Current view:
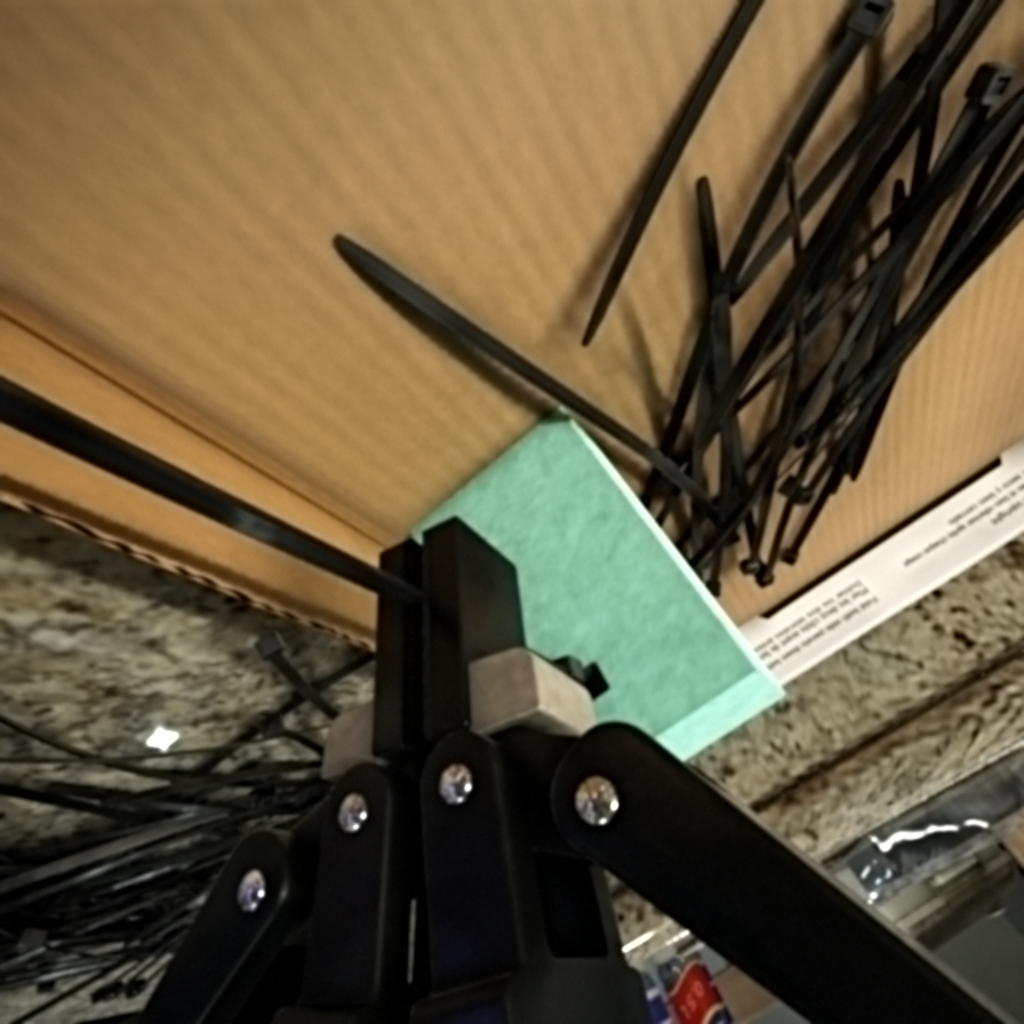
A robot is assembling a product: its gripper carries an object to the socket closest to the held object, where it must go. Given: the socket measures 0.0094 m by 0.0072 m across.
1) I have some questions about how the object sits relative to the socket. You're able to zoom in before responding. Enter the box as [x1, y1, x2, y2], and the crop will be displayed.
[510, 620, 630, 740]
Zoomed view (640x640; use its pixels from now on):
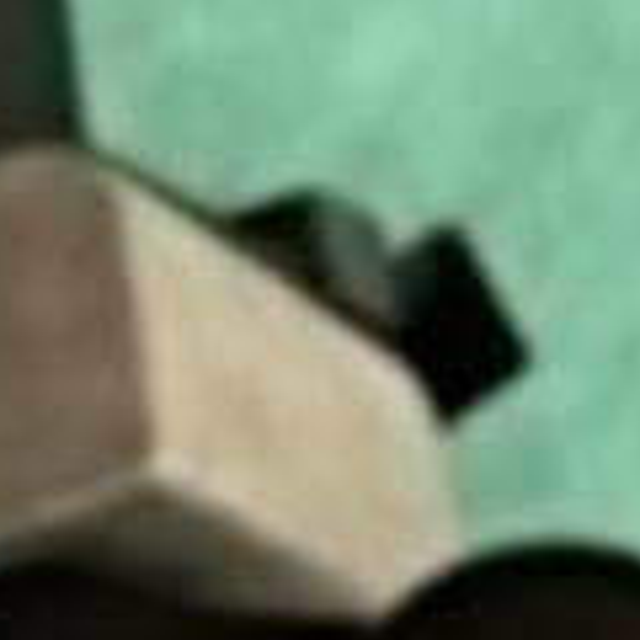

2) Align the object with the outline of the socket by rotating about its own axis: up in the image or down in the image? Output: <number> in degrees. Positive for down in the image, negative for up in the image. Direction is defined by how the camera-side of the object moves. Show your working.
Across its leading end, its midline runs from (323, 253) to (345, 364)
Matched to the socket, that would run from (309, 260) to (358, 357)
So it's rolled about 16° down in the image
Final answer: -16

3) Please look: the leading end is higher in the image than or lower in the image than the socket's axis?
Higher

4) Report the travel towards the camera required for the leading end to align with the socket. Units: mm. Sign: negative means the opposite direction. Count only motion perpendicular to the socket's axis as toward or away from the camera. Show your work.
Leading end at (334, 308), socket at (403, 353)
Gap along the axis ≈ 0.8 mm
Pushed straight in, it lands at (341, 311)
Its miss has a component of 72.8 px farther from the camera
Scale that way ≈ 20.94 px/mm
Offset = 72.8 / 20.94 = 3.5 mm
Final answer: 3.5

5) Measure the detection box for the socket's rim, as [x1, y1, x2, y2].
[281, 222, 530, 486]

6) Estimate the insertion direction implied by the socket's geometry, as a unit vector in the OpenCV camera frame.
[0.51, 0.39, 0.76]

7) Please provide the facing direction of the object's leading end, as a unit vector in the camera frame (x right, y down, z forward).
[0.53, 0.44, 0.72]

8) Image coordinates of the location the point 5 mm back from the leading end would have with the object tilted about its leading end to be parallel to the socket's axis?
(282, 286)
